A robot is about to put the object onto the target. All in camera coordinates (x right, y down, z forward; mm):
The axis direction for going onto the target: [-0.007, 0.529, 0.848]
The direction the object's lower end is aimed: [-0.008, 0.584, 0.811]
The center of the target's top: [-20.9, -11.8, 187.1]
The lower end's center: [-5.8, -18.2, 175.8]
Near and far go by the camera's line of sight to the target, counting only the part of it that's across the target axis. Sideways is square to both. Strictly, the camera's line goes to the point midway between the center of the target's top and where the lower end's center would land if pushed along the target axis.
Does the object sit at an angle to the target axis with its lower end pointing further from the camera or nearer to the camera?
nearer
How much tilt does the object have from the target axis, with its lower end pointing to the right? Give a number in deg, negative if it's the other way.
0
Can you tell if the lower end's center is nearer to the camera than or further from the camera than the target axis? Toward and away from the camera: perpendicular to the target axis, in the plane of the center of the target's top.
nearer
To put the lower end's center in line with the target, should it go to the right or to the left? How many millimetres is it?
left, 14.8 mm
